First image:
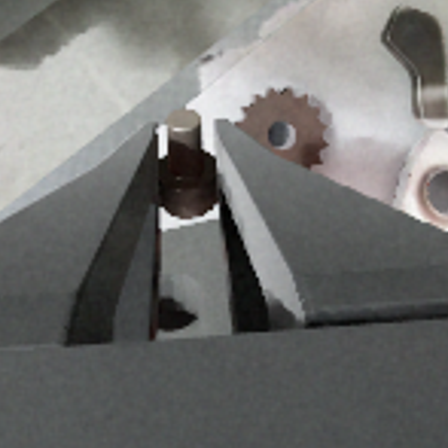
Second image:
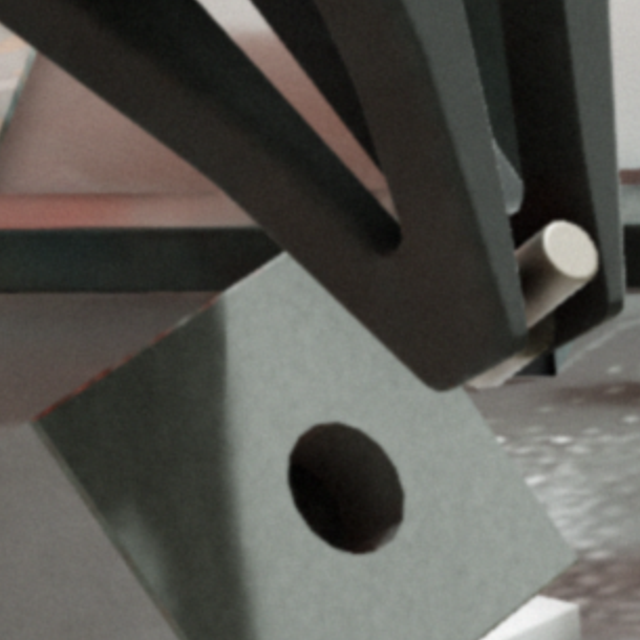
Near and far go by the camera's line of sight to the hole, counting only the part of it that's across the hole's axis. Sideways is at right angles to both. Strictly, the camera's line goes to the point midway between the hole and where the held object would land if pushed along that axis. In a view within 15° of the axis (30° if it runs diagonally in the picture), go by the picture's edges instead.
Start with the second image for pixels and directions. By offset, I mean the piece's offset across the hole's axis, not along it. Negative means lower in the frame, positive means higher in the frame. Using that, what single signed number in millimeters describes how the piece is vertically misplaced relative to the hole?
+7.5 mm
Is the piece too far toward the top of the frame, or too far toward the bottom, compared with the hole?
Too far toward the top
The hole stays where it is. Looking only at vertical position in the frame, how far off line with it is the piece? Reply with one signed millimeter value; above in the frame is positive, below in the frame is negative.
+7.5 mm
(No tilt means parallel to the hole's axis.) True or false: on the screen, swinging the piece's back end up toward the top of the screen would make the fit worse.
True
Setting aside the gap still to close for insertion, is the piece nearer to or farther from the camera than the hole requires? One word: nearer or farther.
nearer
